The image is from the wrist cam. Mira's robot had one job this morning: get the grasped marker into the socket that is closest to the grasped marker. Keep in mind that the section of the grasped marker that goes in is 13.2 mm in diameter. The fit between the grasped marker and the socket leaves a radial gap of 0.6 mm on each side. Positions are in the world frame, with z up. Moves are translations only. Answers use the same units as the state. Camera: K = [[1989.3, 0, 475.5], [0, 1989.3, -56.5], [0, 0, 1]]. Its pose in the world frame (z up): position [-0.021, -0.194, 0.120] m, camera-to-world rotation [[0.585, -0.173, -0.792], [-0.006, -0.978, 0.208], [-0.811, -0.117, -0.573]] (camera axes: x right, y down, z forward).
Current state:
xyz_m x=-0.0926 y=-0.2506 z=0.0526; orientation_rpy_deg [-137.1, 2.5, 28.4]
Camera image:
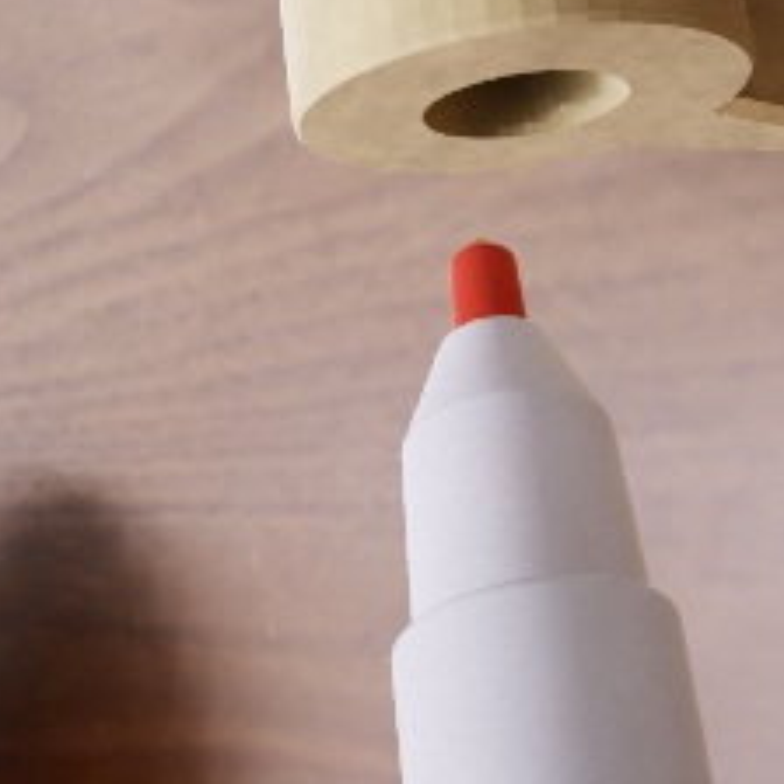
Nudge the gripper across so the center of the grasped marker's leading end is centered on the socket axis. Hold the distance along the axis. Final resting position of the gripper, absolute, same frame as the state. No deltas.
x=-0.0928 y=-0.2506 z=0.0468
